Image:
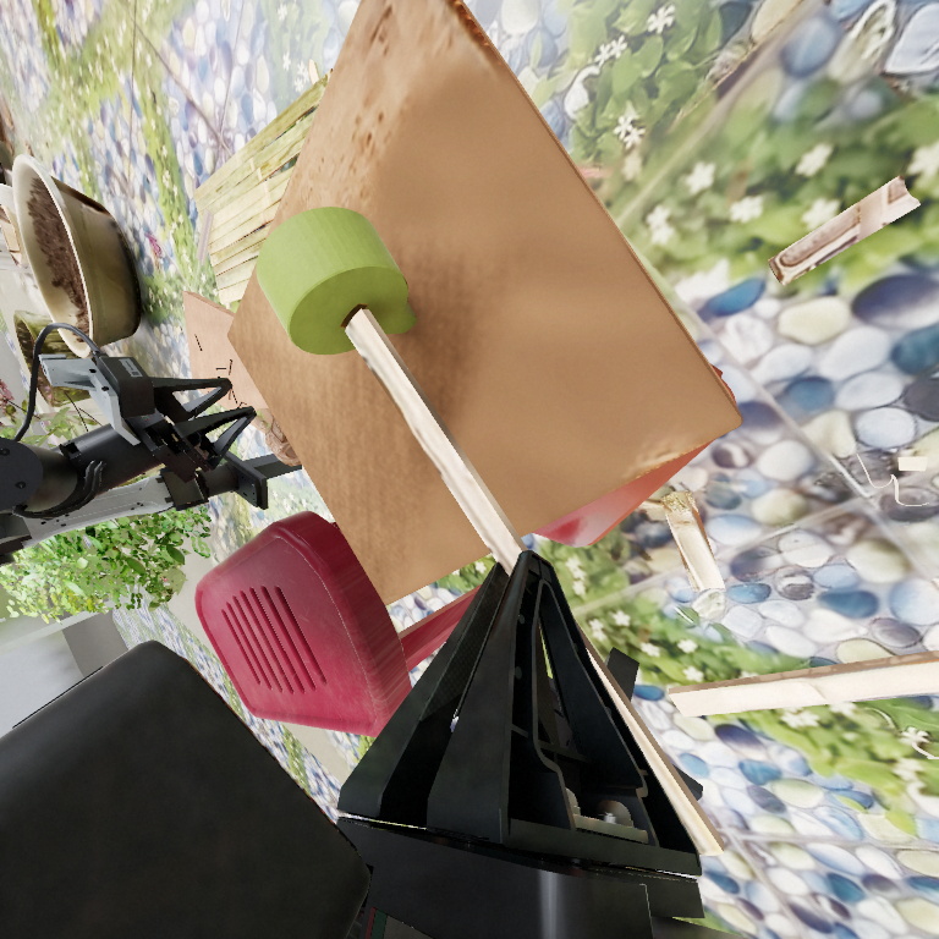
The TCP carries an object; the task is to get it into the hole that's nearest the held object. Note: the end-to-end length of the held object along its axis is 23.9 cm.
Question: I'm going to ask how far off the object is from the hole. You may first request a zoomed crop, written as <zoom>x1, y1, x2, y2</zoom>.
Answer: <zoom>300, 290, 430, 420</zoom>
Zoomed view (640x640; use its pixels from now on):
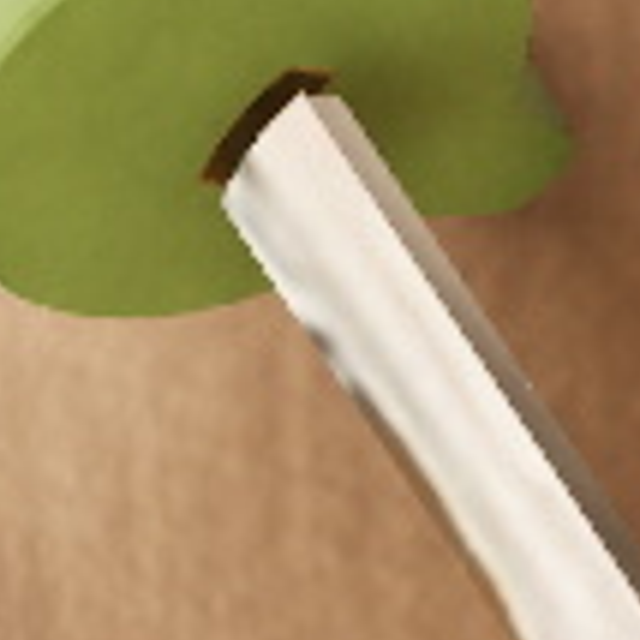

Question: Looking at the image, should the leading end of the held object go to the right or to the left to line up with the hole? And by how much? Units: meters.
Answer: 0.000 m

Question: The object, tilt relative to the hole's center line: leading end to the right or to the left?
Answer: left

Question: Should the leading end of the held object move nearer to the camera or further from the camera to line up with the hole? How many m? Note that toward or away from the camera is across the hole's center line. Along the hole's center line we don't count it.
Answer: 0.000 m

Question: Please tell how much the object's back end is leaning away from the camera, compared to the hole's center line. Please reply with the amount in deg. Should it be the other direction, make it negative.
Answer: 0

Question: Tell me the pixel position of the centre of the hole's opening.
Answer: x=260, y=129

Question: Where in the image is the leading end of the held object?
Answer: x=274, y=151

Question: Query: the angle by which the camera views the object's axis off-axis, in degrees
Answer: 60°

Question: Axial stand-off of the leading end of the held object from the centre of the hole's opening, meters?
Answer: 0.002 m

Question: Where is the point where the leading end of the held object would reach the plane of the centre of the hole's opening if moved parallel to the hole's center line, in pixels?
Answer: x=260, y=128

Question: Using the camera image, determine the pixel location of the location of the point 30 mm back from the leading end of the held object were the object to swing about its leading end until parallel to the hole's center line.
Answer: x=455, y=465
